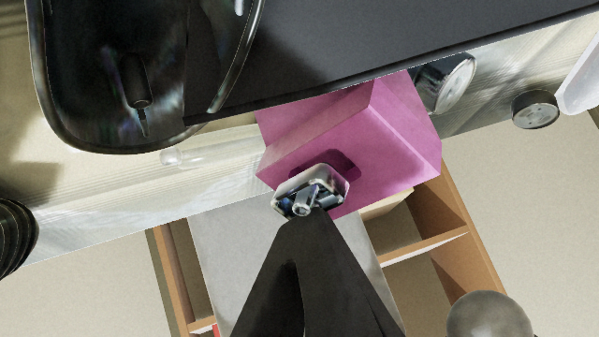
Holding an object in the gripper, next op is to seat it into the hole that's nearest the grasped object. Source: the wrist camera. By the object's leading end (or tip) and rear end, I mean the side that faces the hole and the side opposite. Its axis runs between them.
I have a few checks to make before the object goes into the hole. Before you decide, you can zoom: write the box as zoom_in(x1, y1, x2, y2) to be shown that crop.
zoom_in(230, 90, 380, 240)
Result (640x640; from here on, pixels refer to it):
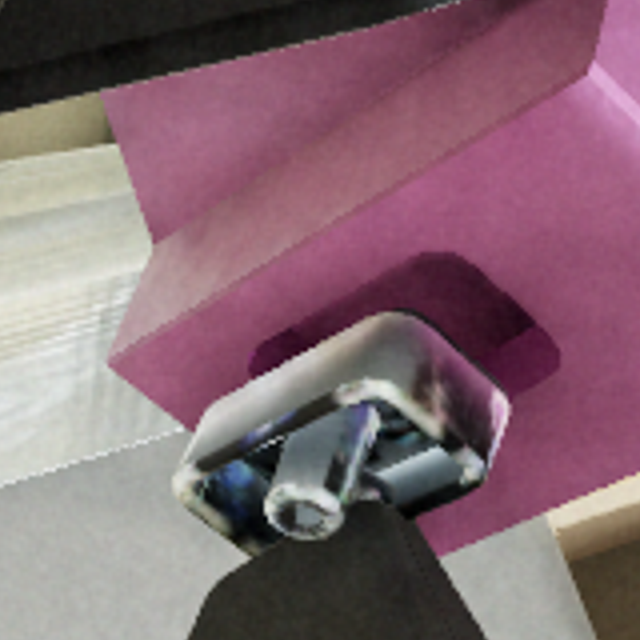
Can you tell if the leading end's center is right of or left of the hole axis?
left
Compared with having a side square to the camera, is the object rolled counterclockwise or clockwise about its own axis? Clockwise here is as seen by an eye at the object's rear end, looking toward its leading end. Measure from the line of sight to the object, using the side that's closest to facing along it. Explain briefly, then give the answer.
Across its leading end, its midline runs from (288, 349) to (415, 453)
Square to the camera, that would run from (264, 378) to (441, 426)
So it's rolled about 35° clockwise
Answer: clockwise
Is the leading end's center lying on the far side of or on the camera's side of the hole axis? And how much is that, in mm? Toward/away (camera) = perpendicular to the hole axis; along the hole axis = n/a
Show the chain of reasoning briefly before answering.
Leading end at (353, 402), hole at (401, 363)
Gap along the axis ≈ 6.3 mm
Pushed straight in, it lands at (375, 328)
Its miss has a component of 25.9 px towards the camera
Scale that way ≈ 10.47 px/mm
Offset = 25.9 / 10.47 = 2.5 mm
Answer: 2.5 mm to the camera's side
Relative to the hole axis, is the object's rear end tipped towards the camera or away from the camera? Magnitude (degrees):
0 deg
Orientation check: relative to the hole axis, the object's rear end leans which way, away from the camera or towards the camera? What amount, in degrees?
0 deg
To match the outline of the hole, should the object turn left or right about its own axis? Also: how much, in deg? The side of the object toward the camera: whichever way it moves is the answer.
1 deg left
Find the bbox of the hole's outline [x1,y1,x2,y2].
[228, 238, 586, 471]
